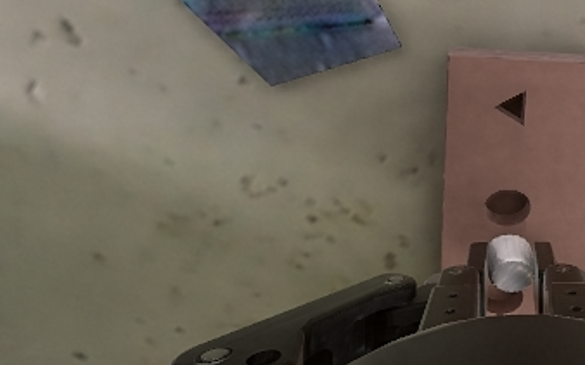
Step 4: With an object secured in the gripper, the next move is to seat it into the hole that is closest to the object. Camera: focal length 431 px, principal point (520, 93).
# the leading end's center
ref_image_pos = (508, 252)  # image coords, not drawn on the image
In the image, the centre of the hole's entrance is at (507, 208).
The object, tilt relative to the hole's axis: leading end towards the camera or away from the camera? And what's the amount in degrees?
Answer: Away, 2.4°
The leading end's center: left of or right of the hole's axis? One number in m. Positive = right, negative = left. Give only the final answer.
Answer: -0.0027
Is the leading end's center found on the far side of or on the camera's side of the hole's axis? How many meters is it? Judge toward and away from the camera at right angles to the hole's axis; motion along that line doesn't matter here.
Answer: Far side, 0.0104 m
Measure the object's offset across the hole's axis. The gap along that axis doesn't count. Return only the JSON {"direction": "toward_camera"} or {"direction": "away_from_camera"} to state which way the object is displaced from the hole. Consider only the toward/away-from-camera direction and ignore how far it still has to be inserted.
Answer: {"direction": "away_from_camera"}
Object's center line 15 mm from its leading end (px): (511, 274)
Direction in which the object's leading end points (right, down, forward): [-0.11, -0.18, 0.98]
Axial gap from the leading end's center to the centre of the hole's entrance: 0.0171 m
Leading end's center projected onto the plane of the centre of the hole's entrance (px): (505, 230)
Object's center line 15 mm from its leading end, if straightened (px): (511, 276)
